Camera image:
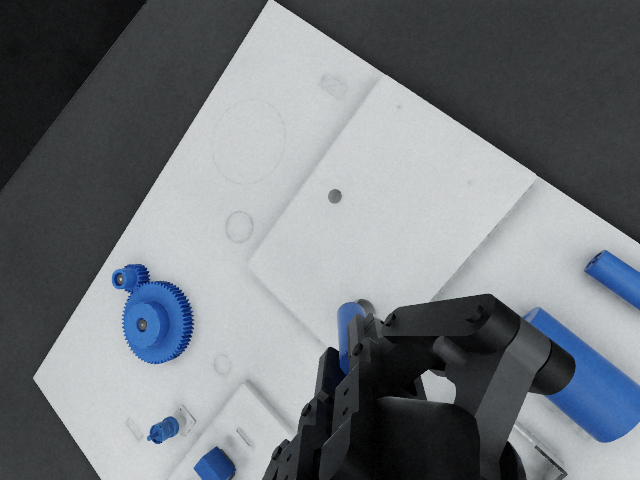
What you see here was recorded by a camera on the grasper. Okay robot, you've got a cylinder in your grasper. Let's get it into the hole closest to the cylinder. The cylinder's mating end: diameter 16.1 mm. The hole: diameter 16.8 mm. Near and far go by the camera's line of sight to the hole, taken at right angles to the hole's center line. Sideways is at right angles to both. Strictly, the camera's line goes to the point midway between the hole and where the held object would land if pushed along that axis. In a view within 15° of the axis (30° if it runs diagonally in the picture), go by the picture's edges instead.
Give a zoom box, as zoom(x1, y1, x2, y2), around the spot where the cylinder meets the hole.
zoom(290, 270, 390, 370)
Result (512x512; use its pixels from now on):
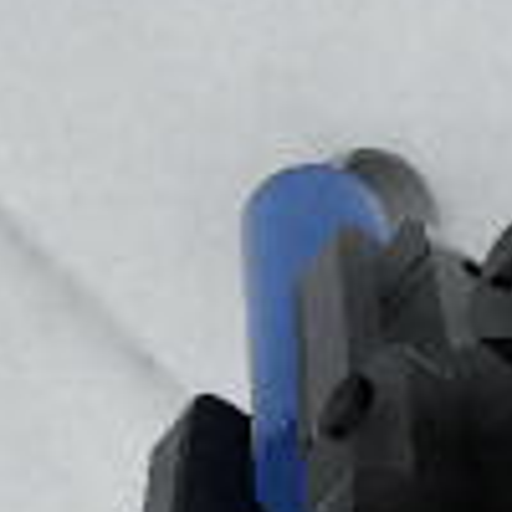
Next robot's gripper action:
Tilt the cylinder's back end 24° up in the image and 12° away from the camera, pivoting on its leading end. Shift the cylinder 2 mm down in the image and 1 mm towards the camera. Then push it straight in.
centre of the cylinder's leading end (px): (311, 229)
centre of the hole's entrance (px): (367, 220)
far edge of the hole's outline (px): (306, 250)
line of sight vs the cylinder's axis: 25°
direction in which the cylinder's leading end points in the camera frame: [0.00, -0.25, 0.97]
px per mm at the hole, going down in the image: 8.7
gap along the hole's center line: 16 mm
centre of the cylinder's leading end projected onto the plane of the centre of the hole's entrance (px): (353, 209)
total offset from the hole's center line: 2 mm
